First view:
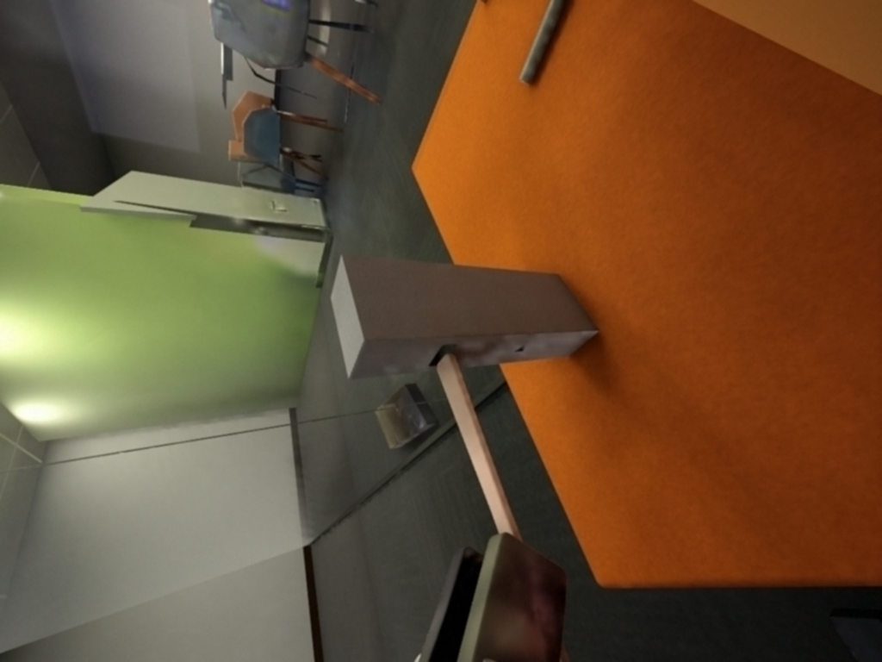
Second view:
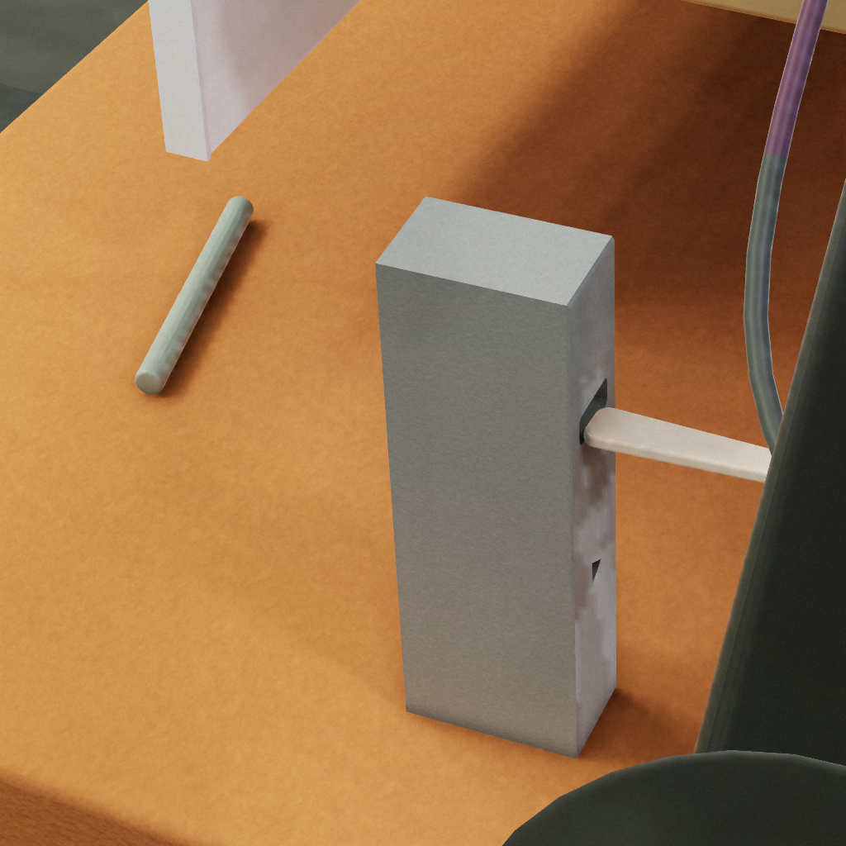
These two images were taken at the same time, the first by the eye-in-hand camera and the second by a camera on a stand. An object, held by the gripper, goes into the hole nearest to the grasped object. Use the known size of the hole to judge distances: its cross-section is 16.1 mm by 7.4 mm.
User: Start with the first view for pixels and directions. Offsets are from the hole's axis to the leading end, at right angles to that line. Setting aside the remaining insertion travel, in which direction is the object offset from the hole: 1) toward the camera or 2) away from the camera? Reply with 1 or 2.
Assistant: 2
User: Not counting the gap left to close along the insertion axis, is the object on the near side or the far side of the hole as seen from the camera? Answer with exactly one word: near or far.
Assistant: far
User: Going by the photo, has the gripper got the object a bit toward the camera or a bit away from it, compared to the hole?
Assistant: A bit away from the camera, 3 mm.
